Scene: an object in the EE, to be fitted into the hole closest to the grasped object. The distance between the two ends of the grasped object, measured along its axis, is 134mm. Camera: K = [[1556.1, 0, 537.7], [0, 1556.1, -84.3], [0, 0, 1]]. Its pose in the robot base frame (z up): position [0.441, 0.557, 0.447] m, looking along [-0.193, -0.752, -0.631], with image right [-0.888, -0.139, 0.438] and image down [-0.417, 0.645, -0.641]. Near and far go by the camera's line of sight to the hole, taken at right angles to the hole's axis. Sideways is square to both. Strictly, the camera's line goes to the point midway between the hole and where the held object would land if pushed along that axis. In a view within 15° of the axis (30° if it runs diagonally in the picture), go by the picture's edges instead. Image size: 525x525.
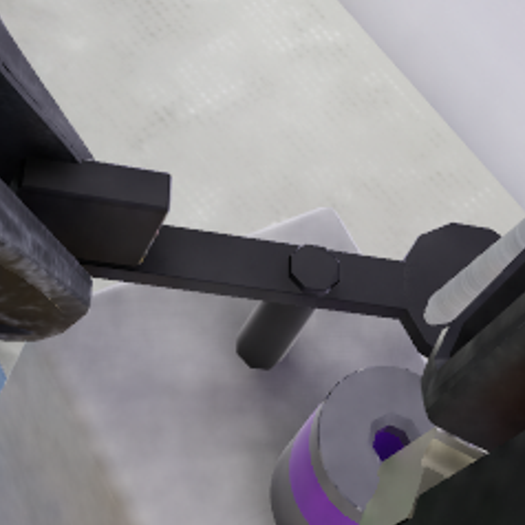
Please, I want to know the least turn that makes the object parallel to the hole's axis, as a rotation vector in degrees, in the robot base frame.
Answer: [4, 5, 0]

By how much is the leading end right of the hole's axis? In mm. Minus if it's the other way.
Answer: -8.9

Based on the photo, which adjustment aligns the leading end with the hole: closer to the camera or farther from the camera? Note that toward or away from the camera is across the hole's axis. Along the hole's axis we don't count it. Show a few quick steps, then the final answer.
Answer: Leading end at [430, 317], hole at [395, 441]
Gap along the axis ≈ 27.3 mm
Pushed straight in, it lands at [368, 393]
Its miss has a component of 16.4 px farther from the camera
Scale that way ≈ 5.12 px/mm
Offset = 16.4 / 5.12 = 3.2 mm
Answer: closer

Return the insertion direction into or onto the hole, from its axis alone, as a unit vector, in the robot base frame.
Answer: [0.00, 0.00, -1.00]

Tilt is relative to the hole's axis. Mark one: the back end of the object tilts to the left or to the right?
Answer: right
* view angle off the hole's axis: 33°
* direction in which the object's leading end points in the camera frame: [-0.51, 0.55, 0.66]
